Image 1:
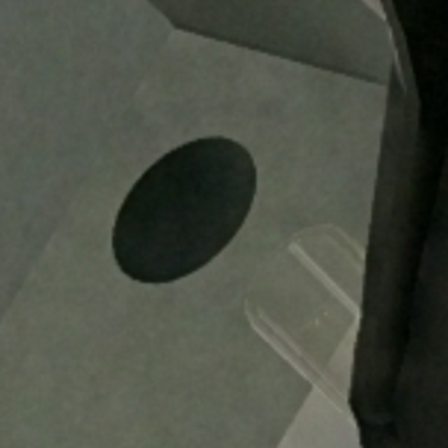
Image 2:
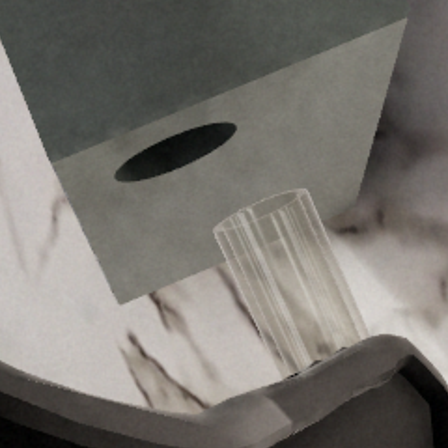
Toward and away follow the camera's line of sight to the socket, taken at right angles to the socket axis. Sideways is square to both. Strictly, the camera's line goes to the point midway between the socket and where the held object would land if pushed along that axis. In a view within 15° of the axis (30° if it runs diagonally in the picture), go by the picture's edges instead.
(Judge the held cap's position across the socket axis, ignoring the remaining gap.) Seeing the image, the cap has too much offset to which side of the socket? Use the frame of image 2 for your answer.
The right
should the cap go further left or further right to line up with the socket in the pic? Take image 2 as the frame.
further left
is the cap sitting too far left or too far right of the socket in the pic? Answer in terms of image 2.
too far right
